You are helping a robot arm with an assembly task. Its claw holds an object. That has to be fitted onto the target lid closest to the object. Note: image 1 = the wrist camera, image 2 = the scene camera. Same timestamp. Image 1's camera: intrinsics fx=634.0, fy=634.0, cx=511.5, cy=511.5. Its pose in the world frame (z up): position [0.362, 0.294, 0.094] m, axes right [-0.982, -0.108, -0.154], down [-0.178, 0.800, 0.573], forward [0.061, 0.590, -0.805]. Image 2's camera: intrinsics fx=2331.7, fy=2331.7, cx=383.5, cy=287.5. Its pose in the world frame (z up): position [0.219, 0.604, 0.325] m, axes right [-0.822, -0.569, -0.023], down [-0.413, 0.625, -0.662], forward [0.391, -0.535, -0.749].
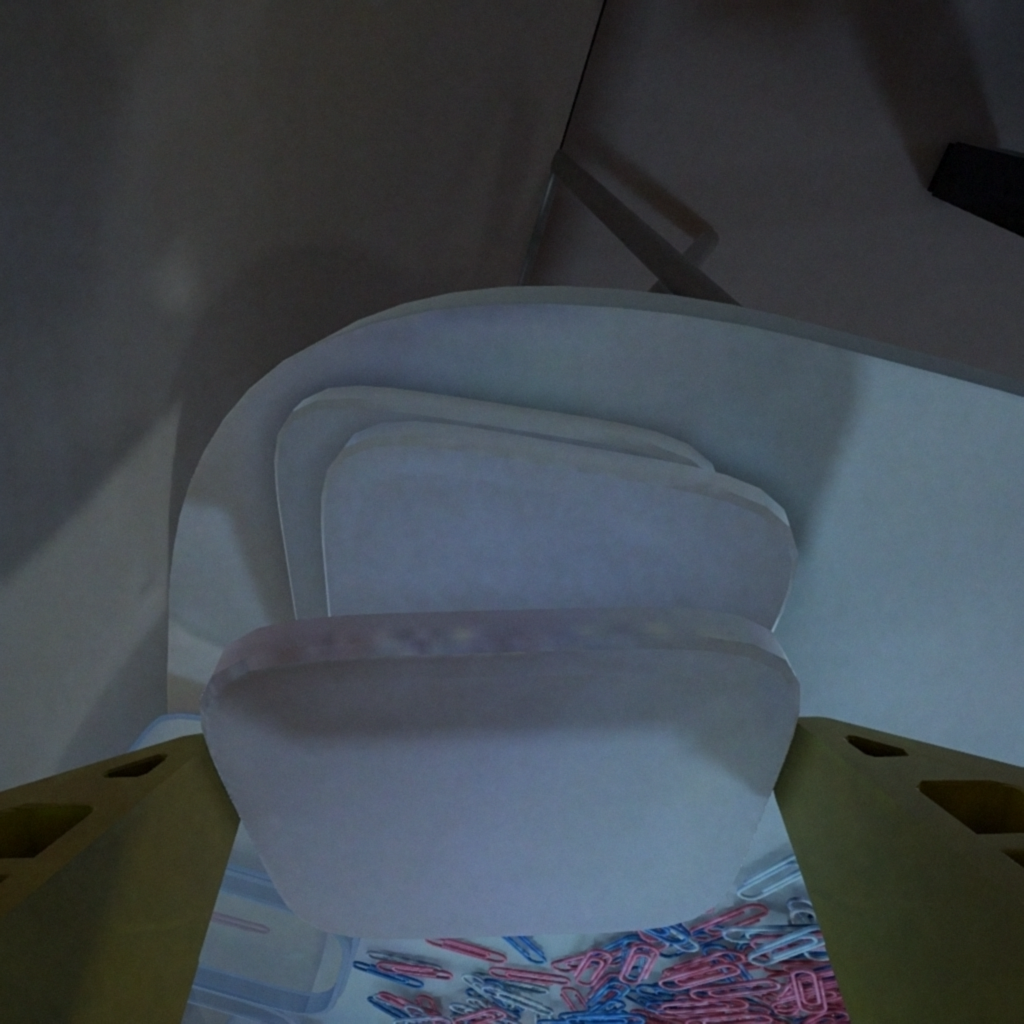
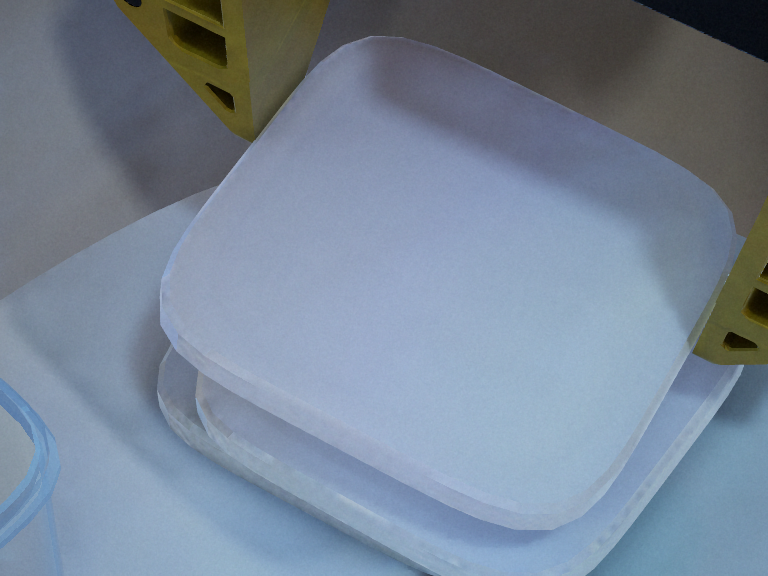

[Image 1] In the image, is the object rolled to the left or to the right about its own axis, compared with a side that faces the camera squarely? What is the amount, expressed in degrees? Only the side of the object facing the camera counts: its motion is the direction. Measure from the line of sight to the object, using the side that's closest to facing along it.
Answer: 0°
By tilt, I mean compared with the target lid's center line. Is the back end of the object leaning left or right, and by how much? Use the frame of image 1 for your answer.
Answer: Right, 10°
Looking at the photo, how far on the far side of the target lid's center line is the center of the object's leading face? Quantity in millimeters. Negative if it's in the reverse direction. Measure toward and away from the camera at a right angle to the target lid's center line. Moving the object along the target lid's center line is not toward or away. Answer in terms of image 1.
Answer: 6.9
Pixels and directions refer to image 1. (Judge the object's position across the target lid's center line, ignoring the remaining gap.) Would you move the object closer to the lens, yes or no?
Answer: Yes
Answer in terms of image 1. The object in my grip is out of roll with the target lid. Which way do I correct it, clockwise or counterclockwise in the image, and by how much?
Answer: Clockwise, by 7°.
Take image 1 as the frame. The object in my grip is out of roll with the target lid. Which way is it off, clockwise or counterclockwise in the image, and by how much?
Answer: Counterclockwise, by 7°.
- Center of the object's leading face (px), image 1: (505, 790)
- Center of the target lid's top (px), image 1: (532, 645)
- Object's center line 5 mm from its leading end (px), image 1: (505, 821)
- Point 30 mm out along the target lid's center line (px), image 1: (506, 796)
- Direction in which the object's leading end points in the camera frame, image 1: [-0.02, -0.58, 0.81]
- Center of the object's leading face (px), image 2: (452, 275)
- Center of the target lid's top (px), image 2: (476, 347)
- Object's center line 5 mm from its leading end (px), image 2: (457, 257)
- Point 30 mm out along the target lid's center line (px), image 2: (477, 230)
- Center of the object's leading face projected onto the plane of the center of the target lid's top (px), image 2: (453, 372)
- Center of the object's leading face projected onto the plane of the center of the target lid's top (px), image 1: (526, 669)
